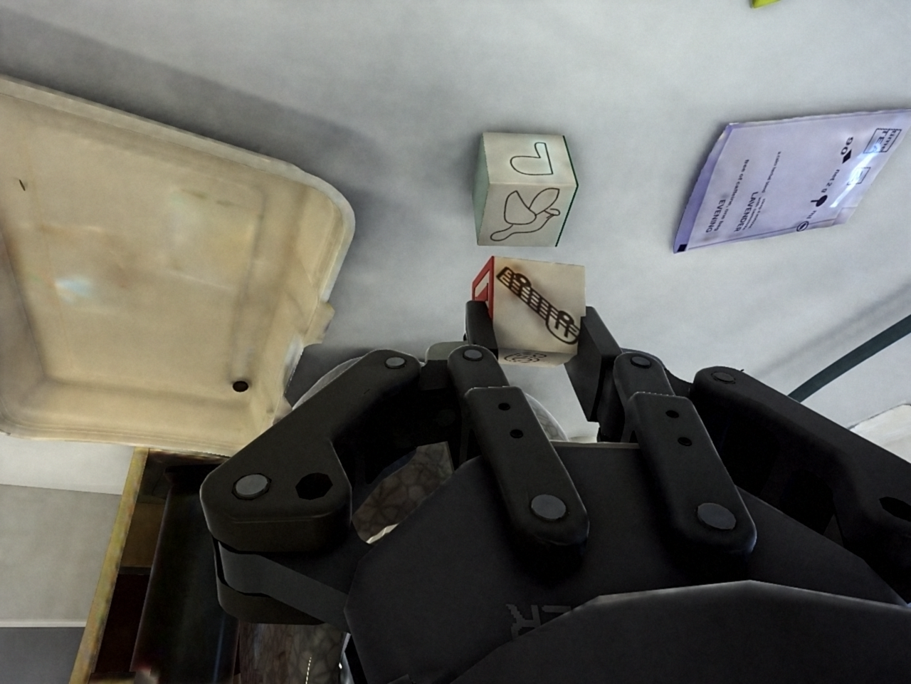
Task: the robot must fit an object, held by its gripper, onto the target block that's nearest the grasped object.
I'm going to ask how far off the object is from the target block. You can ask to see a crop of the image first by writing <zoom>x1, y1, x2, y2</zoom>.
<zoom>360, 100, 680, 420</zoom>
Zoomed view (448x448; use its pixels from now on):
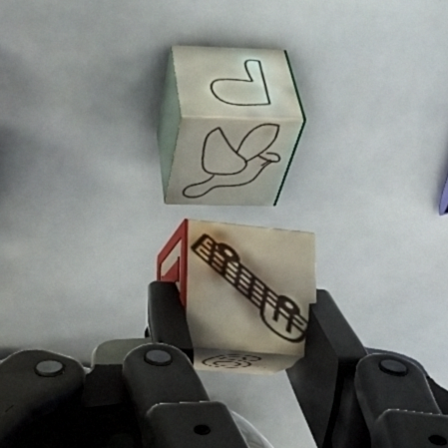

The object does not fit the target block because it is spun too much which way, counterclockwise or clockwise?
clockwise

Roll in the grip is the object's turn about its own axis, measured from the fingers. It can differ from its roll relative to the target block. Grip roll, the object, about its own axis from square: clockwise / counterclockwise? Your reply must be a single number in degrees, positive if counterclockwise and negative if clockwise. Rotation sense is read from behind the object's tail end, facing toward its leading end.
-7

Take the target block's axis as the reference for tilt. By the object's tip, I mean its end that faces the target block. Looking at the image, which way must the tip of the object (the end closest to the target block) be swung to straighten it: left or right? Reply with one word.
left

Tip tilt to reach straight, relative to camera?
21° away from the camera.

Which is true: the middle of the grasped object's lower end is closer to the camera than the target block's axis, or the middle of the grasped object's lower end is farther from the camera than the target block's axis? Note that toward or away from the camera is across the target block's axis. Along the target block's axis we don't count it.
Farther

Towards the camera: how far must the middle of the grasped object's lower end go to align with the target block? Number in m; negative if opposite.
0.0021

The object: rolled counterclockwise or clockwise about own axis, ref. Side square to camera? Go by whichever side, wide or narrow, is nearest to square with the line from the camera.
Clockwise

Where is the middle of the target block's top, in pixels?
(231, 165)

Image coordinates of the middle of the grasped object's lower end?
(231, 244)

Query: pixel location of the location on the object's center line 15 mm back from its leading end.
(230, 304)

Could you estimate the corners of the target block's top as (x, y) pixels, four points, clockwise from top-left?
(180, 115), (307, 119), (276, 207), (163, 205)

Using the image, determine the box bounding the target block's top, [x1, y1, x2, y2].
[163, 115, 307, 207]

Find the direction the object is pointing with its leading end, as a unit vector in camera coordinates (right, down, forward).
[0.05, -0.98, 0.20]

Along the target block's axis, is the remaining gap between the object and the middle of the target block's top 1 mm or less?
No

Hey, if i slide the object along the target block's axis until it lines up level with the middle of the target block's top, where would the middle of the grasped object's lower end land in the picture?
(217, 174)

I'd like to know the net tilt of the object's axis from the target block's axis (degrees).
24
